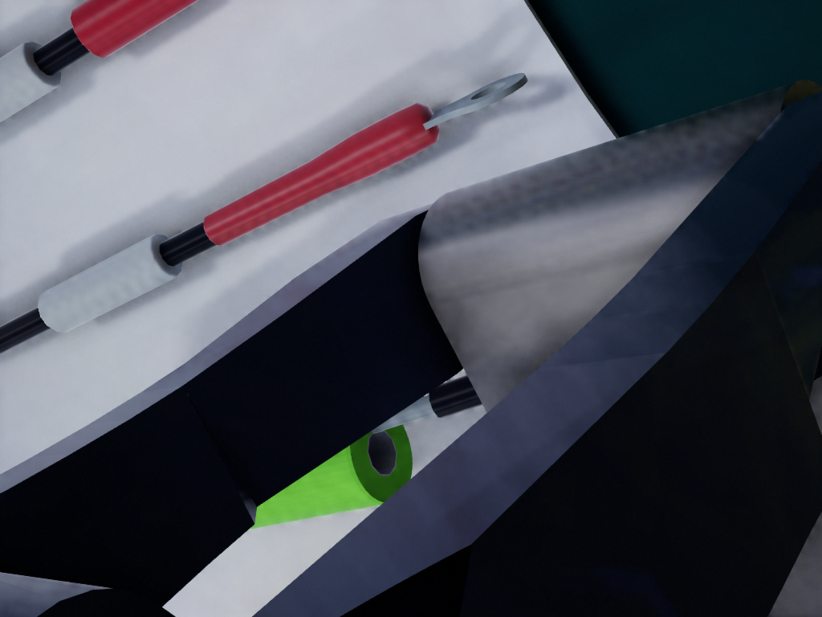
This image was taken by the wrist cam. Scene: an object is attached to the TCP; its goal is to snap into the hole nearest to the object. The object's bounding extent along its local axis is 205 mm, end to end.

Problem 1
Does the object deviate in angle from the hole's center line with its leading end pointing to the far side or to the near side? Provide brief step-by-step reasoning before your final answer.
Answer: Leading end at (371, 424)
10 mm back along its center line: (436, 402)
If it were straight, that would be at (432, 409)
The difference has a component of 7.1 px to the far side
At about 4.34 px/mm, that's 7.1 / 4.34 = 1.6 mm
Its tail end leans asin(1.6 / 10) = 9° that way, so its leading end points to the near side
Answer: Near side

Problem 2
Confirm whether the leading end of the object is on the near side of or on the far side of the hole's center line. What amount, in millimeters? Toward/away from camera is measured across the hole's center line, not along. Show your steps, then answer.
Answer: Leading end at (371, 424), hole at (382, 452)
Gap along the axis ≈ 0.5 mm
Pushed straight in, it lands at (368, 425)
Its miss has a component of 8.1 px to the near side
Scale that way ≈ 4.57 px/mm
Offset = 8.1 / 4.57 = 1.8 mm
Answer: Near side, 1.8 mm
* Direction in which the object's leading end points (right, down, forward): [-0.86, 0.33, 0.39]
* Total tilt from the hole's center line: 10°
